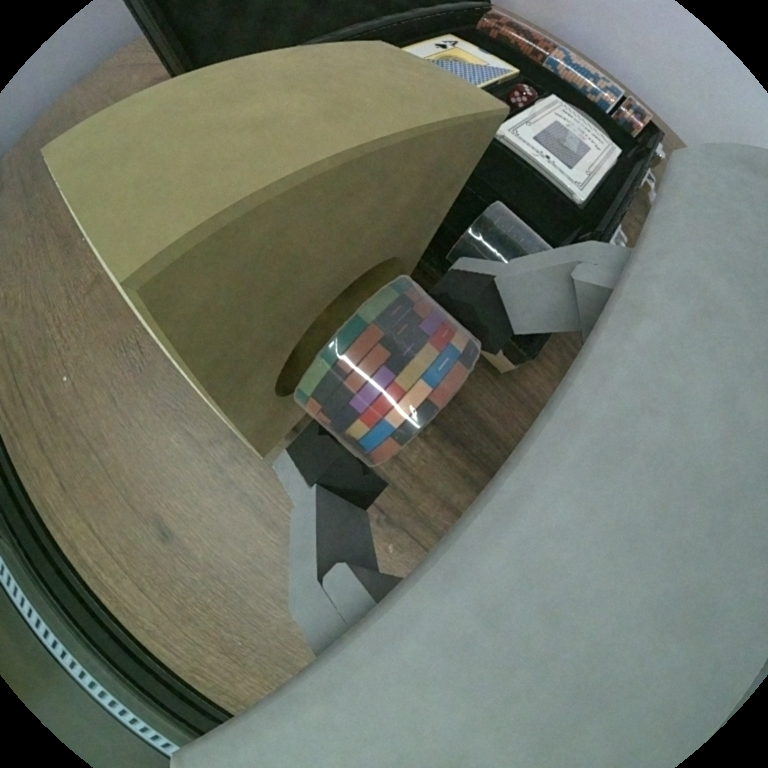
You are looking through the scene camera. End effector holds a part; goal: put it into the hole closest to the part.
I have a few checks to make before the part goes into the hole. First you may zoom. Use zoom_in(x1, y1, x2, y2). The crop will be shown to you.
zoom_in(200, 230, 470, 500)
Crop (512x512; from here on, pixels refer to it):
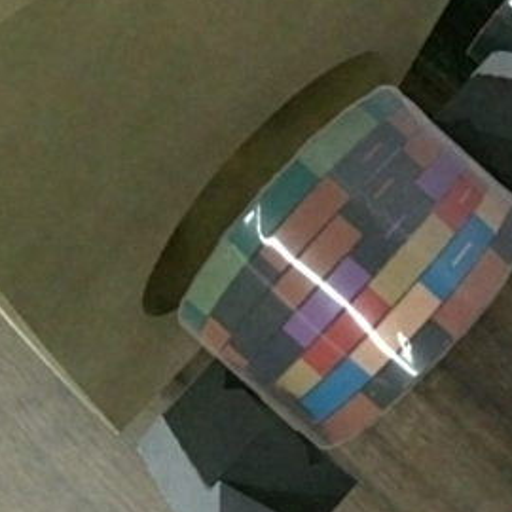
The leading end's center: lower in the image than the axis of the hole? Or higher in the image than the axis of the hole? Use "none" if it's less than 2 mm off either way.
none
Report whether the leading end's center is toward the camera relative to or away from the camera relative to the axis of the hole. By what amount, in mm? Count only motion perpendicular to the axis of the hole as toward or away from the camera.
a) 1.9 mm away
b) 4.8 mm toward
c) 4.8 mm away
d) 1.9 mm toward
c
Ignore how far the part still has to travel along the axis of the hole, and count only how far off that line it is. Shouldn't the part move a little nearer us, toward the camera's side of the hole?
Yes
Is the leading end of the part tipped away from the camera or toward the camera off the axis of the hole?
Toward
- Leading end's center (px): (283, 202)
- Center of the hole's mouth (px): (268, 188)
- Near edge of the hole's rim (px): (231, 155)
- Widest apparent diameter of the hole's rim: 347 px
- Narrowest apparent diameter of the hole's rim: 78 px
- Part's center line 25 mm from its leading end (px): (425, 331)
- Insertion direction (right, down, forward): [-0.74, -0.67, 0.01]
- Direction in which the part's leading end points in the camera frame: [-0.74, -0.67, -0.03]
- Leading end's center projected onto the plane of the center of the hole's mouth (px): (273, 194)
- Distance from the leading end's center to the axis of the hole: 4.8 mm
